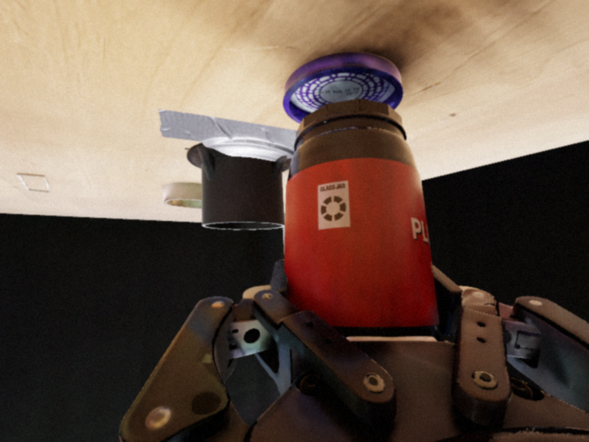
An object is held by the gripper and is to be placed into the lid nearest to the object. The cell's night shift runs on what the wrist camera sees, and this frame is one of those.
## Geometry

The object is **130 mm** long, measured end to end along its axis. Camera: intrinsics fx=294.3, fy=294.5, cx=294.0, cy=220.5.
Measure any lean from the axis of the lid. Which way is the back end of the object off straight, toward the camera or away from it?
Toward the camera, by 9°.
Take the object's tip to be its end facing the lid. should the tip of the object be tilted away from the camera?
no
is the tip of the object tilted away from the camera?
yes
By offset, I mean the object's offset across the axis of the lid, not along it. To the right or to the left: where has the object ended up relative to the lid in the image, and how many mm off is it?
To the right, 3 mm
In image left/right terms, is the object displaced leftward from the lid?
No
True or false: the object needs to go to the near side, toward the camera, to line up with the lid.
True
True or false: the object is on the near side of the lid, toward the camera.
False
